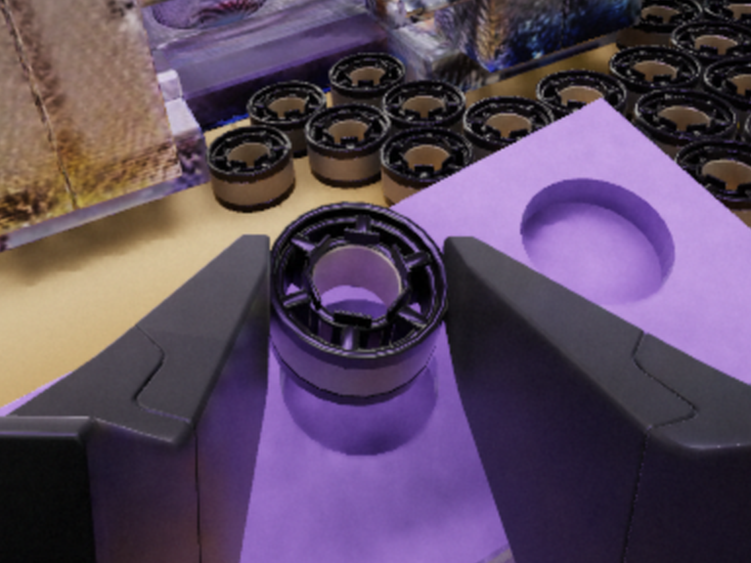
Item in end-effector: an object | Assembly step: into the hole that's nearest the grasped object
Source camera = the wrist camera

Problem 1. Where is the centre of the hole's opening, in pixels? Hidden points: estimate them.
[358, 372]
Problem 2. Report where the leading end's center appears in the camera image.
[350, 323]
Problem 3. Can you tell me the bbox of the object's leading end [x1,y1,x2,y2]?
[266, 253, 436, 406]
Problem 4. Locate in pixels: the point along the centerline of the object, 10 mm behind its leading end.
[355, 288]
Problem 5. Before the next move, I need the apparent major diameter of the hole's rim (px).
162
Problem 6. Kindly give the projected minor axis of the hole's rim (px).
155
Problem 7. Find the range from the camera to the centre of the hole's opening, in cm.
13.9 cm
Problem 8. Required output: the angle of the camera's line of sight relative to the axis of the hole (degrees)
21
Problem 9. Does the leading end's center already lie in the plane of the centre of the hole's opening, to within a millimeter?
no
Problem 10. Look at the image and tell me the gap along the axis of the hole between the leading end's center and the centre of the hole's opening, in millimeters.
18.2
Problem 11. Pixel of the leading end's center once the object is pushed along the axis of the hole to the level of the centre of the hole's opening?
[352, 369]
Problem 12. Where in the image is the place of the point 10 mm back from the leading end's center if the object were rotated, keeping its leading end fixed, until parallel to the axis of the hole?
[349, 293]
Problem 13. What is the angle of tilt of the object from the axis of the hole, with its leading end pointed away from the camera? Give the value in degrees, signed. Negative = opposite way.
-5
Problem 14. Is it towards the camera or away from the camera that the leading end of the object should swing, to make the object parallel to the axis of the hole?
away
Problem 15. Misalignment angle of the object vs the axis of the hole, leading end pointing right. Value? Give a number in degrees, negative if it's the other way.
-5
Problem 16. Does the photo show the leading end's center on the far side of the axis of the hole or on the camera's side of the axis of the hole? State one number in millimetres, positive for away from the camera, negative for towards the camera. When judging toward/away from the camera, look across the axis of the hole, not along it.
0.5
